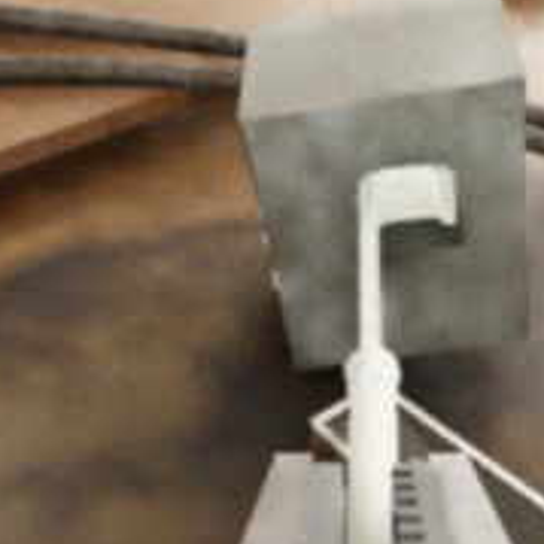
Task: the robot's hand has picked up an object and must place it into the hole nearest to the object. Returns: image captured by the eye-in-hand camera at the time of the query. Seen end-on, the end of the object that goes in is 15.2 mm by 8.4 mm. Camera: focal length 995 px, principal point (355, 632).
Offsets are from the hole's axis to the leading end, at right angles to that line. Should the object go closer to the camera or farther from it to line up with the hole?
Farther
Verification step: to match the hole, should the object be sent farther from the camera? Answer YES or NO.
YES
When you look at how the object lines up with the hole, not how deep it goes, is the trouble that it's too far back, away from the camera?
No
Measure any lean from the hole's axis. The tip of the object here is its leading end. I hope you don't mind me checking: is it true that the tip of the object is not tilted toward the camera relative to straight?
Yes
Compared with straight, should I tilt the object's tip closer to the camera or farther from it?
Closer to the camera.
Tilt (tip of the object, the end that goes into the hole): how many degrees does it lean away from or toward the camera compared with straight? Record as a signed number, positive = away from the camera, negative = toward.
8°
